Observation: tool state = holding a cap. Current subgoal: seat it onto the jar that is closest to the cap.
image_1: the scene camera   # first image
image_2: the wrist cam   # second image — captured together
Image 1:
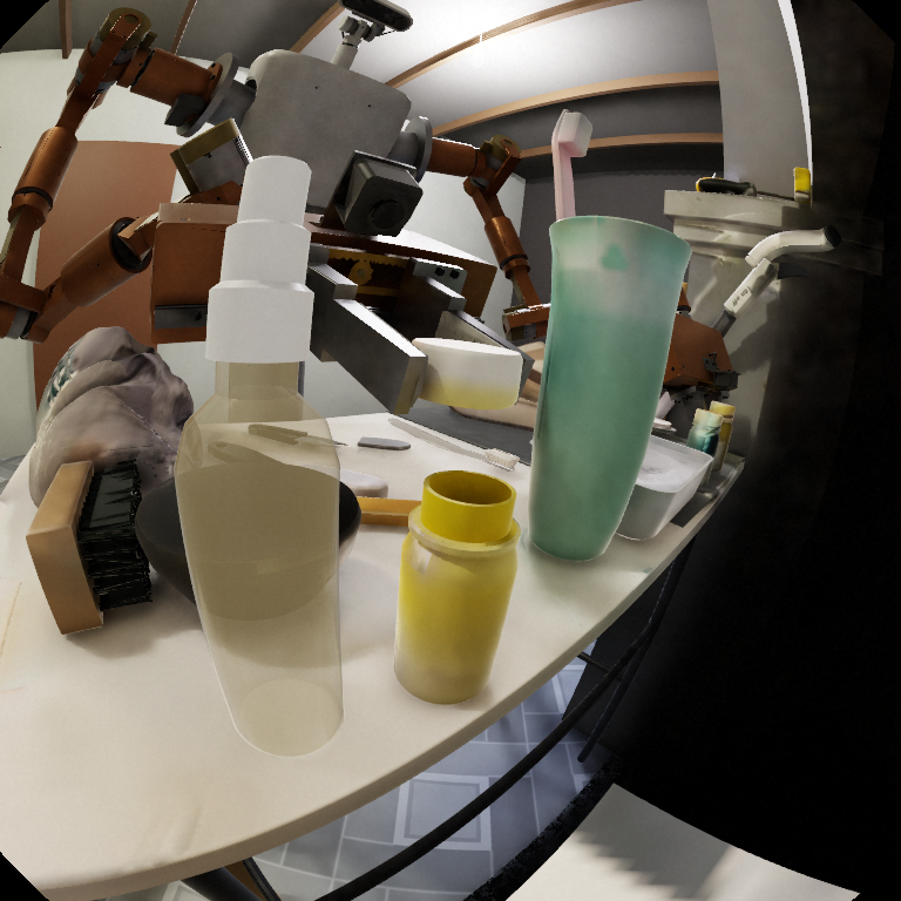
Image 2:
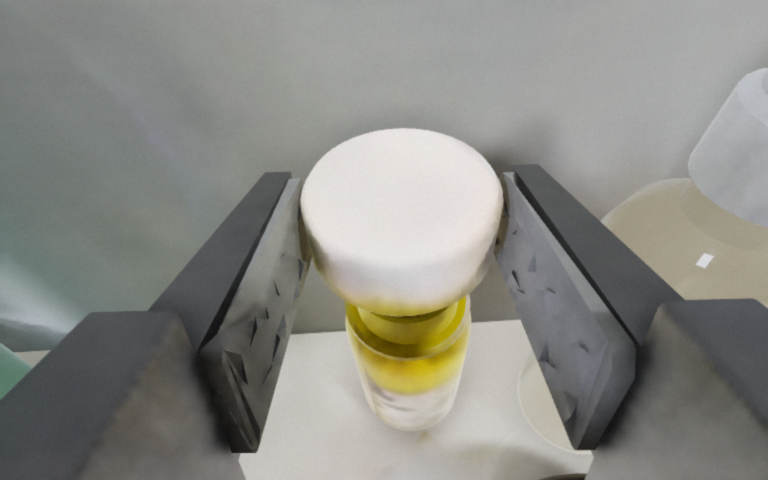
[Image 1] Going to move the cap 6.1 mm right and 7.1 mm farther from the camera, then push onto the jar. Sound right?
Not yet. That move goes the wrong way. Swing the cap's top 2 deg farther from the camera, pivoting on its leading end. Move the cap 6.1 mm right and 7.1 mm closer to the camera. Then push it straight on.
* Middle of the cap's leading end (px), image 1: (460, 395)
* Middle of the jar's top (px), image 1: (470, 486)
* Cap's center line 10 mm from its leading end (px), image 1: (465, 359)
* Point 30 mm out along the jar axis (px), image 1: (485, 378)
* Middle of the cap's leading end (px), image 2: (401, 242)
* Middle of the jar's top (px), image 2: (406, 274)
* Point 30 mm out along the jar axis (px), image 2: (402, 180)
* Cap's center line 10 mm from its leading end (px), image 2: (400, 201)
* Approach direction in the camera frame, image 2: [0.06, 0.63, 0.77]
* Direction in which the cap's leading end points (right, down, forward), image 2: [0.04, 0.66, 0.75]
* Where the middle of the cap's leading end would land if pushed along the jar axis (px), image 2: (404, 309)
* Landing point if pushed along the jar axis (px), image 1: (450, 475)
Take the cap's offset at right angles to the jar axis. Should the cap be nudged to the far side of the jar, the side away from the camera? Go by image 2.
Yes
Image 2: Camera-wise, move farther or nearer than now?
Farther
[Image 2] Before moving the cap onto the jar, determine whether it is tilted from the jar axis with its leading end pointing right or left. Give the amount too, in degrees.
1 deg left
